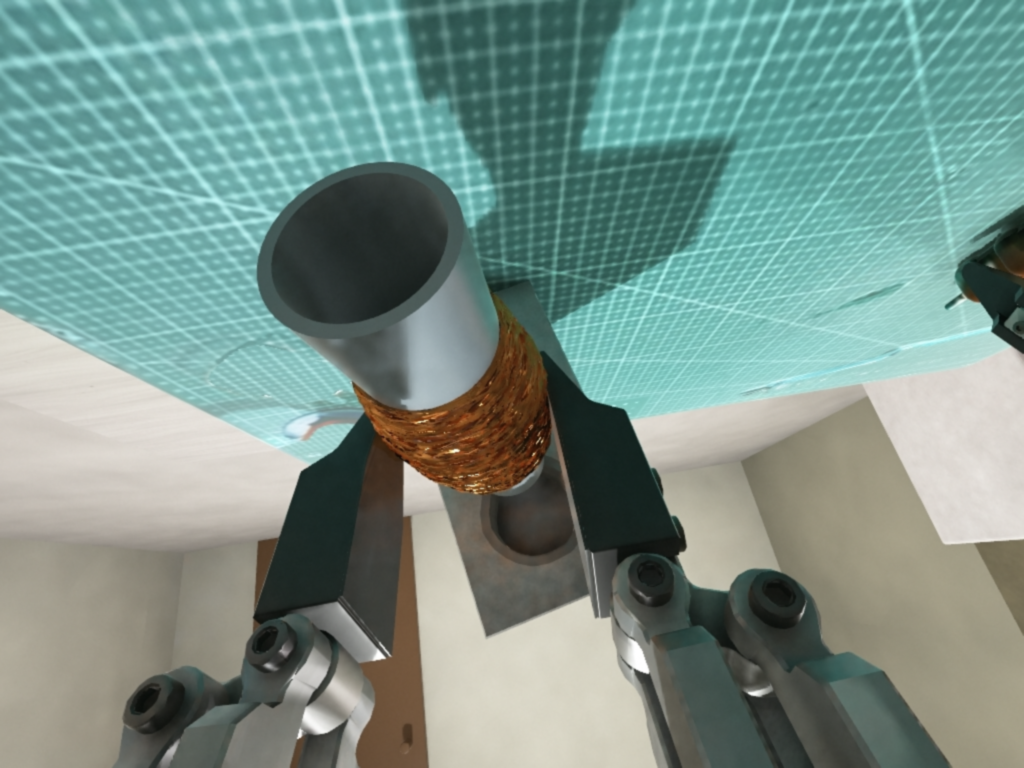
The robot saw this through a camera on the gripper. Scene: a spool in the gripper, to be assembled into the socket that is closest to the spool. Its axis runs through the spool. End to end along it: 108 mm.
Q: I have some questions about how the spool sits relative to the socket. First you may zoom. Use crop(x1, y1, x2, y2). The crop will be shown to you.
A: crop(360, 320, 660, 620)
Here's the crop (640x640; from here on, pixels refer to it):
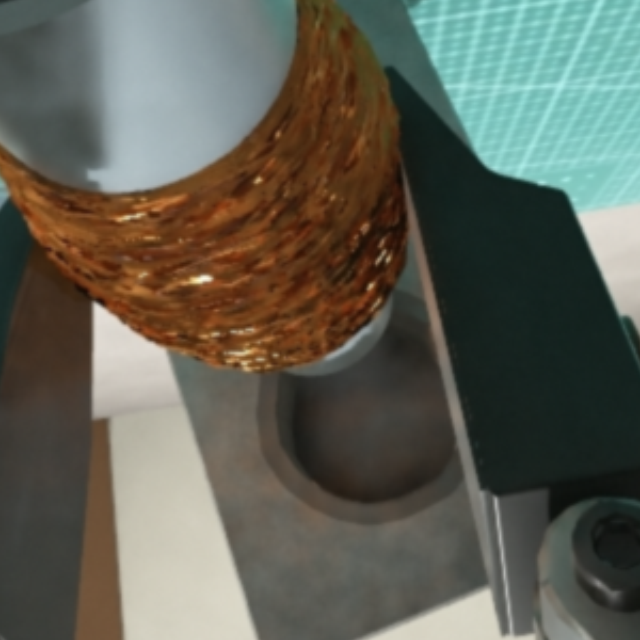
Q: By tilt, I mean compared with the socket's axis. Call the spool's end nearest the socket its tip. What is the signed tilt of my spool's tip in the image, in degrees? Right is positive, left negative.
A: 4°
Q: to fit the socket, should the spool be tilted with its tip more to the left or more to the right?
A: left
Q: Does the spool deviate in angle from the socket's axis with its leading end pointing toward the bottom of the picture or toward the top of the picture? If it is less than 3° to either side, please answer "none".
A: none
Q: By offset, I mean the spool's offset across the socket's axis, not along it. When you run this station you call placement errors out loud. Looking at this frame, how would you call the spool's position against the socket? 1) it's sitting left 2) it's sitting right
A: 1
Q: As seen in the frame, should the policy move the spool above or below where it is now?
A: Below
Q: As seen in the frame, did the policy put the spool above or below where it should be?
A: Above
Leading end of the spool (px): x=313, y=294
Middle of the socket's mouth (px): x=369, y=401
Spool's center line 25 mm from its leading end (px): x=283, y=251
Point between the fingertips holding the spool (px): x=235, y=113
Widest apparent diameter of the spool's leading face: 161 px
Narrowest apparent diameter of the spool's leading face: 154 px
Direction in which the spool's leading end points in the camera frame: [0.14, 0.38, 0.91]
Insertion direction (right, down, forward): [0.08, 0.38, 0.92]
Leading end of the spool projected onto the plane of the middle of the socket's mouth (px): x=316, y=303
